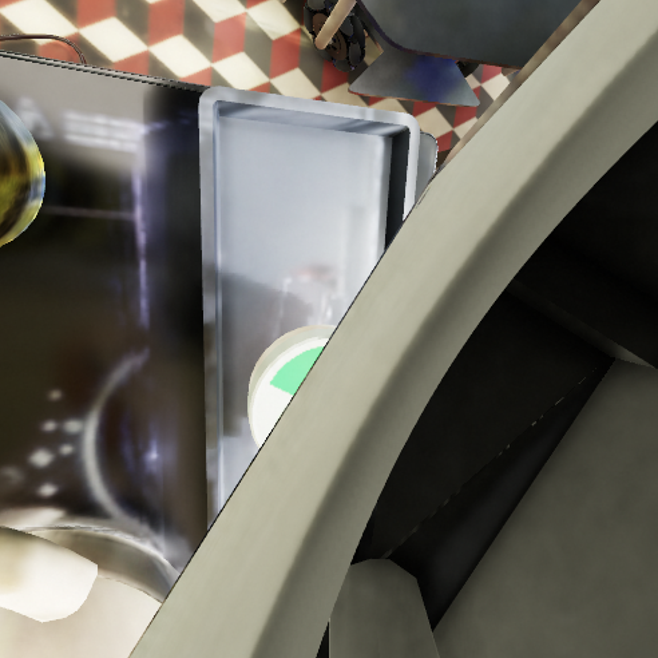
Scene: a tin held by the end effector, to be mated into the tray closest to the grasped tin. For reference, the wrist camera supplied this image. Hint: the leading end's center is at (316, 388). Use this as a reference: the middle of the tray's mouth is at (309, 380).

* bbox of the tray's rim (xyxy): [211, 99, 410, 605]
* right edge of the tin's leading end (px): (377, 380)
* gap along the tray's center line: 17 mm
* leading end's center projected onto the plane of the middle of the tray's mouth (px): (306, 373)
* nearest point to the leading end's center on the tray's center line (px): (319, 396)
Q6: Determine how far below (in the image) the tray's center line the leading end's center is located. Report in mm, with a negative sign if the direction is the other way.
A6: -4
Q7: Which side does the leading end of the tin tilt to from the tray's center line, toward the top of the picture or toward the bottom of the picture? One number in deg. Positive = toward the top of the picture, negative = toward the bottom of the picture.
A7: 1
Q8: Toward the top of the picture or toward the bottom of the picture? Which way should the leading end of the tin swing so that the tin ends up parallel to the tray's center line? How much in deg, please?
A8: 1° down
